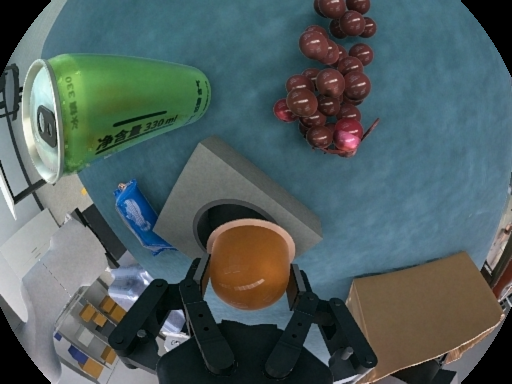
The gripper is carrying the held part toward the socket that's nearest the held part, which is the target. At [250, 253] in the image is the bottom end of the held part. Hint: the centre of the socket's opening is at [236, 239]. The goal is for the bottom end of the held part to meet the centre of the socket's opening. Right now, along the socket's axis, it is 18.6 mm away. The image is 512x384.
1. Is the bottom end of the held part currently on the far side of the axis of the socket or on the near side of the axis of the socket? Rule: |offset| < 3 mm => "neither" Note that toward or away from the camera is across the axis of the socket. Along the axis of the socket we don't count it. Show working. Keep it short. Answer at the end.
Leading end at [250, 253], socket at [236, 239]
Gap along the axis ≈ 18.6 mm
Pushed straight in, it lands at [254, 239]
Its miss has a component of 5.7 px to the near side
Scale that way ≈ 0.71 px/mm
Offset = 5.7 / 0.71 = 8.0 mm
Final answer: Near side
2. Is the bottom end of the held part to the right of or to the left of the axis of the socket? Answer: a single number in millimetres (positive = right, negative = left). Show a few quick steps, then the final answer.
Leading end at [250, 253], socket at [236, 239]
Gap along the axis ≈ 18.6 mm
Pushed straight in, it lands at [254, 239]
Its miss has a component of 17.4 px right
Scale that way ≈ 1.0 px/mm
Offset = 17.4 / 1.0 = 17.4 mm
Final answer: 17.4
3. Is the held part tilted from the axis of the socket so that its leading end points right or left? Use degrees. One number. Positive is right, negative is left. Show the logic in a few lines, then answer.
Leading end at [250, 253]
50 mm back along its center line: [248, 301]
If it were straight, that would be at [238, 299]
The difference has a component of 10.1 px right
At about 1.35 px/mm, that's 10.1 / 1.35 = 7.5 mm
Its rear end leans asin(7.5 / 50) = 9° that way, so its leading end points left
Final answer: -9
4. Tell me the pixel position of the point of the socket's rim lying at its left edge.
[197, 226]
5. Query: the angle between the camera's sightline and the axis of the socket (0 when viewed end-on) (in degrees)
45
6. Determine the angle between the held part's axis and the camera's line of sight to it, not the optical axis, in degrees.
48
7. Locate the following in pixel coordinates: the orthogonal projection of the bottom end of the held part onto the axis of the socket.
[231, 252]
